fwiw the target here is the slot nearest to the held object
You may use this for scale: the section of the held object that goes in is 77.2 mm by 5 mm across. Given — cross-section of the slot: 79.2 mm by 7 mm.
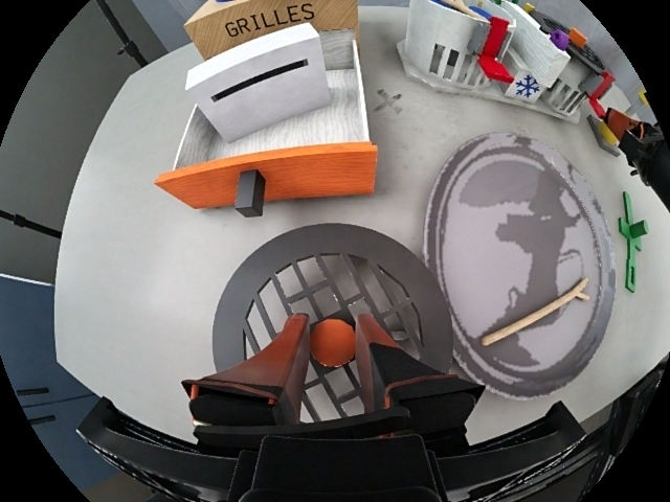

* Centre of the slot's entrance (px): [258, 78]
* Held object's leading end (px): [281, 235]
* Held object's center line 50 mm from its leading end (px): [314, 305]
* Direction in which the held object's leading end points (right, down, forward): [-0.45, -0.84, 0.30]
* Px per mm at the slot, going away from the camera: 0.9
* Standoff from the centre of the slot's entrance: 132 mm
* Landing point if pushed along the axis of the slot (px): [251, 107]
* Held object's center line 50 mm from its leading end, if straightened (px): [303, 310]
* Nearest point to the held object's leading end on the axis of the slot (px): [294, 211]

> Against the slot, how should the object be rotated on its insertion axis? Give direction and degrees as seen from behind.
Anticlockwise 9°

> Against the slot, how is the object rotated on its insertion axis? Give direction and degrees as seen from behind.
Clockwise 9°

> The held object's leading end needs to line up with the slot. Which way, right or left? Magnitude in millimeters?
Right, 11 mm

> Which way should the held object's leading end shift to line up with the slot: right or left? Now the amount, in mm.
Right, 11 mm

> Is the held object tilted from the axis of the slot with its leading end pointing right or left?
Left

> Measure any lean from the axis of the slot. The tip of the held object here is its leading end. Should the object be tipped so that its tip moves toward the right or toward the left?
Its tip should move toward the right.

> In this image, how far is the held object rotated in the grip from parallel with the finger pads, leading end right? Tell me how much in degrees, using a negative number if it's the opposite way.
-28

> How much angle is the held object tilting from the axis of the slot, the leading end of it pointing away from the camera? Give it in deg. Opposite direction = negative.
+6

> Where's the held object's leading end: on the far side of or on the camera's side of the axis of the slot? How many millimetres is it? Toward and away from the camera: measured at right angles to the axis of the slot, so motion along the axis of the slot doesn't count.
Far side, 30 mm

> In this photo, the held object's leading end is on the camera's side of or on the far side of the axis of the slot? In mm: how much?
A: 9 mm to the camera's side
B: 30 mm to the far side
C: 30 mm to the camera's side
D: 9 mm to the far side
B
